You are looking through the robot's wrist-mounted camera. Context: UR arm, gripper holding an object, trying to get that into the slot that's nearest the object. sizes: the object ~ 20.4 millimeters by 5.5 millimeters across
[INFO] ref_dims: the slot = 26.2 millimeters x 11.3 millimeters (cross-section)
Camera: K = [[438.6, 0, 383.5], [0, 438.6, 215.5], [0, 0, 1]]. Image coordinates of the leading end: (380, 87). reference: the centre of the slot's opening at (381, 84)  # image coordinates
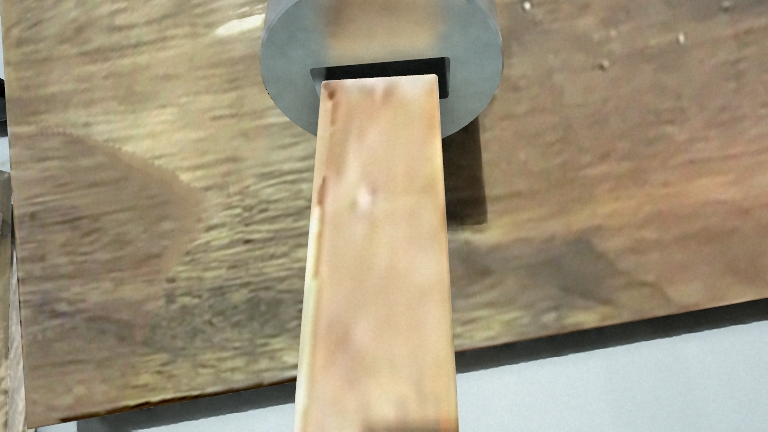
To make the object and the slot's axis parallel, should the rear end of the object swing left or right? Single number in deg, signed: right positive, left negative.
+0.6
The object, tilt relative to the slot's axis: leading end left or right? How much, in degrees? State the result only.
right, 0.6 deg
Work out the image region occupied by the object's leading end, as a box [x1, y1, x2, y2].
[320, 72, 437, 100]
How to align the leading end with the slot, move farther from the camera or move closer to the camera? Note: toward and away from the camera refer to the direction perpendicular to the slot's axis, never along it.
farther
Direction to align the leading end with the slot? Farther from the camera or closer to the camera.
farther
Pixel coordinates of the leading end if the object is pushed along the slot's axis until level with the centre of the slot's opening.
(380, 65)
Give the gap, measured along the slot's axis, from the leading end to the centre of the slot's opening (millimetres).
5 mm
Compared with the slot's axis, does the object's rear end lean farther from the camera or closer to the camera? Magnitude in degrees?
farther, 0.7 deg
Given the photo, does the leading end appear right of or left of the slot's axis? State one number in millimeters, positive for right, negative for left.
0
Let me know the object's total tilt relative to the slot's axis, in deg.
0.9 deg
